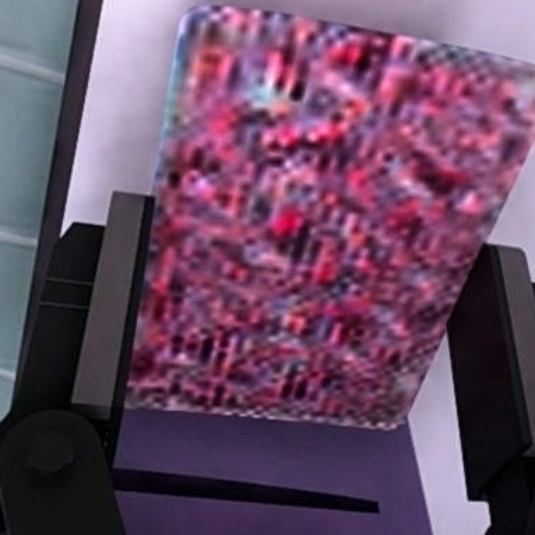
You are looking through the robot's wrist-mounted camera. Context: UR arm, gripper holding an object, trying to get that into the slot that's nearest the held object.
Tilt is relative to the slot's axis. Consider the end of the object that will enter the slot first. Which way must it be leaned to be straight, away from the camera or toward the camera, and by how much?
Toward the camera, 4°
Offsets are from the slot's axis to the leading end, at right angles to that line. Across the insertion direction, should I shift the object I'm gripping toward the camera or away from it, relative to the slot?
I should shift it toward the camera.
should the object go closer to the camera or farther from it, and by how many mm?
closer to the camera, 3 mm
